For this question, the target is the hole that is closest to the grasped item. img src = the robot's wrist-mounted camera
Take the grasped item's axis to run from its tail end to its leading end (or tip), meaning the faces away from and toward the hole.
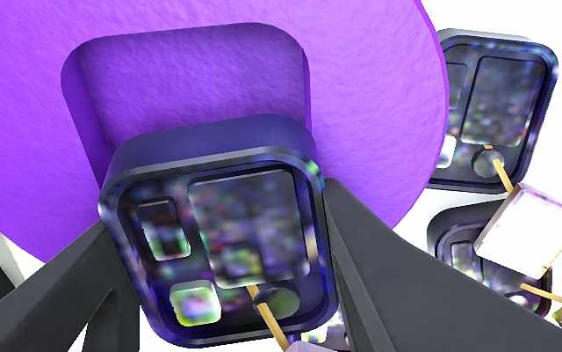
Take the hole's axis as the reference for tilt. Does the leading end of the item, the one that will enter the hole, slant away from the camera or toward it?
away

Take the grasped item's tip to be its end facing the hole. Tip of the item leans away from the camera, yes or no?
Yes

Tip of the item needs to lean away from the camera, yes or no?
No

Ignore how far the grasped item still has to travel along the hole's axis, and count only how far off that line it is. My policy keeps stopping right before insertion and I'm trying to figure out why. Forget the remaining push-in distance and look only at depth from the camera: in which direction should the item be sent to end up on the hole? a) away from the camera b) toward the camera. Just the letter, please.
b

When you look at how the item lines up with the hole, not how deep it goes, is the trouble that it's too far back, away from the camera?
Yes

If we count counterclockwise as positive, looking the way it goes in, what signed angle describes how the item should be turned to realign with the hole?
-4°

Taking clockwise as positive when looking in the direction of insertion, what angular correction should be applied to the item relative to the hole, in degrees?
4°

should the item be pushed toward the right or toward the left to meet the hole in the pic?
toward the left

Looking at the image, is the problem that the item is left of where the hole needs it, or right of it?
It's right of it.
